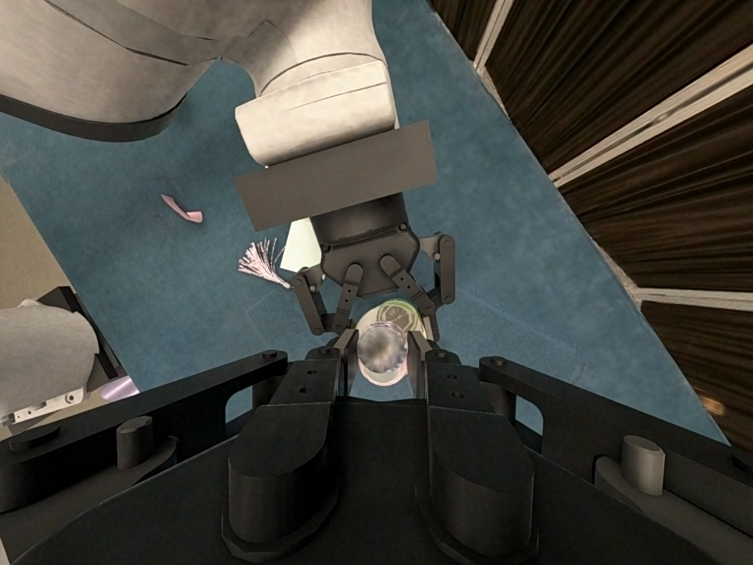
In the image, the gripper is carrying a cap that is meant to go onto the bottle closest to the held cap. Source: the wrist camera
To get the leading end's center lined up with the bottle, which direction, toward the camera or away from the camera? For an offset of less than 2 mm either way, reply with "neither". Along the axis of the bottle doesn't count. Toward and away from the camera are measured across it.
away
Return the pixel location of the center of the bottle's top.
[382, 364]
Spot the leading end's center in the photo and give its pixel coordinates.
[383, 345]
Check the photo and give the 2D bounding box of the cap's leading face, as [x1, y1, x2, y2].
[358, 320, 407, 369]
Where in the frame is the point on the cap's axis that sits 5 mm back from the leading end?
[383, 347]
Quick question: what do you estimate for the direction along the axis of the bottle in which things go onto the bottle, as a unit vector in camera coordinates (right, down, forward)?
[0.07, -0.03, 1.00]
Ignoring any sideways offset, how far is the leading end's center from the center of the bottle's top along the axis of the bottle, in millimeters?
5 mm
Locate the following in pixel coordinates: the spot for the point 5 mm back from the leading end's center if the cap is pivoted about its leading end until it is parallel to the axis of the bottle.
[382, 347]
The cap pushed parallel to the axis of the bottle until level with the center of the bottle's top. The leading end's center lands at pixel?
[383, 342]
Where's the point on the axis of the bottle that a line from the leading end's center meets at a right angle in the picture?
[381, 368]
